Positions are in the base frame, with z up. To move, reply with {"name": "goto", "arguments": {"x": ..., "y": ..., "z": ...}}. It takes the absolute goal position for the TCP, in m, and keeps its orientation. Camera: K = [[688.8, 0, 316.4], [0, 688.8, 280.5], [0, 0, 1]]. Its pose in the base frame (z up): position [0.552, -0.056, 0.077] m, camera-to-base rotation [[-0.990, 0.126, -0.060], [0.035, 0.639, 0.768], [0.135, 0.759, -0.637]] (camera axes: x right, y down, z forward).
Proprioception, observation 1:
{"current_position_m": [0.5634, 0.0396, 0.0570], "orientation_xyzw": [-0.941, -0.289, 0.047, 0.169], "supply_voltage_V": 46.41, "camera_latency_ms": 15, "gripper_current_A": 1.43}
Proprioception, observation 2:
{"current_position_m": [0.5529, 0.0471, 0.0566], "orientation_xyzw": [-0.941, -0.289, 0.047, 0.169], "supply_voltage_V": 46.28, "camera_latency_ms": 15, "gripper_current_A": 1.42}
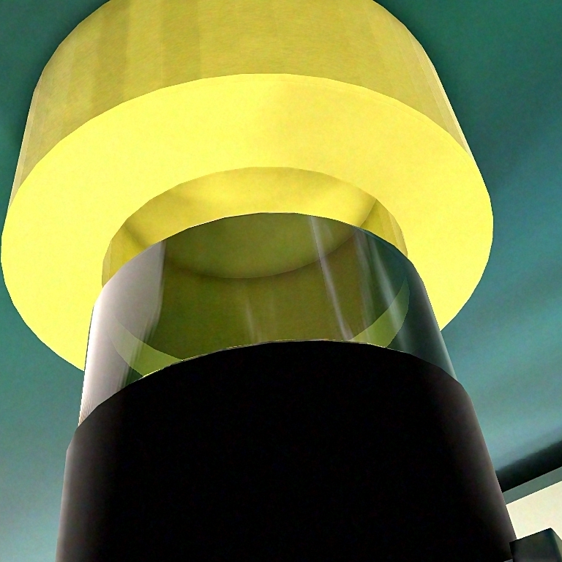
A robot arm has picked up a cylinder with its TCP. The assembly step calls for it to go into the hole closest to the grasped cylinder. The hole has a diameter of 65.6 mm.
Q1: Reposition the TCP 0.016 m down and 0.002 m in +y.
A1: {"name": "goto", "arguments": {"x": 0.5529, "y": 0.0491, "z": 0.0406}}

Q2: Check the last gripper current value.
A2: 1.42 A

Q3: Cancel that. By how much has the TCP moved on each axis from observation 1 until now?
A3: [-0.0105, 0.0075, -0.0004]

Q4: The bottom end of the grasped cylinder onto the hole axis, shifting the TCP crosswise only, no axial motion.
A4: {"name": "goto", "arguments": {"x": 0.5532, "y": 0.0625, "z": 0.0566}}
